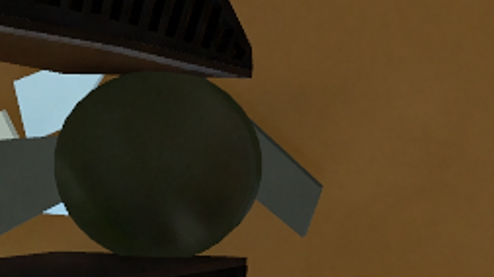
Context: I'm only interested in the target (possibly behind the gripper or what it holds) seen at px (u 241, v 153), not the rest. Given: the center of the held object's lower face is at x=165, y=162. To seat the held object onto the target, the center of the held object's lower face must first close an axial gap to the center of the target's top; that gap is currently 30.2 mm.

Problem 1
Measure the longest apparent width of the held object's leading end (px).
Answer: 196 px
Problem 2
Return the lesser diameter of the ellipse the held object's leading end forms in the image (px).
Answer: 183 px
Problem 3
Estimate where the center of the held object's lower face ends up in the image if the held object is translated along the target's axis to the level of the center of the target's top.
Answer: x=236, y=138
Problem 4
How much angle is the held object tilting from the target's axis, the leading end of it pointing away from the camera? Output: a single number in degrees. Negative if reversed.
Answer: 8.9
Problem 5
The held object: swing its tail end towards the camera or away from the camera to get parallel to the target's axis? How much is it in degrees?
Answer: away, 8.9°
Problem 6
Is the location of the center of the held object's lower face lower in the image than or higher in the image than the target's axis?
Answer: higher
